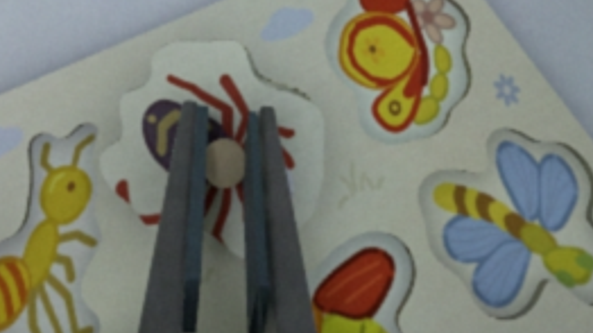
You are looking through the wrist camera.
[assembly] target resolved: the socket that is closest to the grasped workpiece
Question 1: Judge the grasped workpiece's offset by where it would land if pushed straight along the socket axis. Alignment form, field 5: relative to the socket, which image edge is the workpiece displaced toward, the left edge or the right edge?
Left edge

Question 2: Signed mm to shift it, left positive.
-4.6 mm

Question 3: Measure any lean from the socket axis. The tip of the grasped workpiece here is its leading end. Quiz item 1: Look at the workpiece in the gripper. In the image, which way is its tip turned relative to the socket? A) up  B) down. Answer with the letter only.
A

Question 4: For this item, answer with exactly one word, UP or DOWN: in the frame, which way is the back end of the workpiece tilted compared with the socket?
DOWN

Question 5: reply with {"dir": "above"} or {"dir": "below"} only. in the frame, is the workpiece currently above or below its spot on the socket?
{"dir": "below"}
